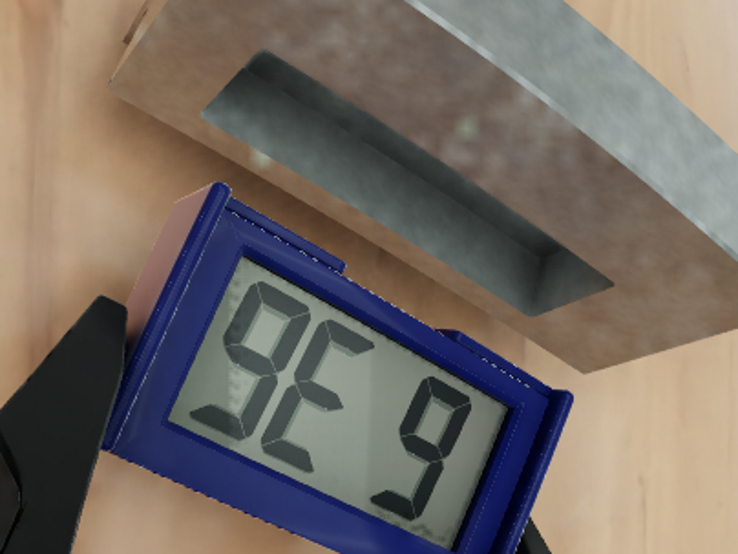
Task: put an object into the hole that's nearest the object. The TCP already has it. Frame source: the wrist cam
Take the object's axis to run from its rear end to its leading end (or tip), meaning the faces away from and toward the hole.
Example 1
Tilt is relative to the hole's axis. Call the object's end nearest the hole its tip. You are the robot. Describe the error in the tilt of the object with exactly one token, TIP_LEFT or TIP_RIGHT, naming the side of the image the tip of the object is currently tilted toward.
TIP_RIGHT
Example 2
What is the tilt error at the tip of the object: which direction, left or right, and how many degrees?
Right, 7.1°
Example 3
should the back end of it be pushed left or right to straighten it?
right
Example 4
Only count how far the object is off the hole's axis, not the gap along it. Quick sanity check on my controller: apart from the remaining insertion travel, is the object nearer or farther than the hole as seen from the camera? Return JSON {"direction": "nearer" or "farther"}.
{"direction": "farther"}
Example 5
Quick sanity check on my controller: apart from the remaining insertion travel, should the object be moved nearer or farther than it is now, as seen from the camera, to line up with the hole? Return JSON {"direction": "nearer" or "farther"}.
{"direction": "nearer"}
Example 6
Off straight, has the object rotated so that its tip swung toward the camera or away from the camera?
Toward the camera
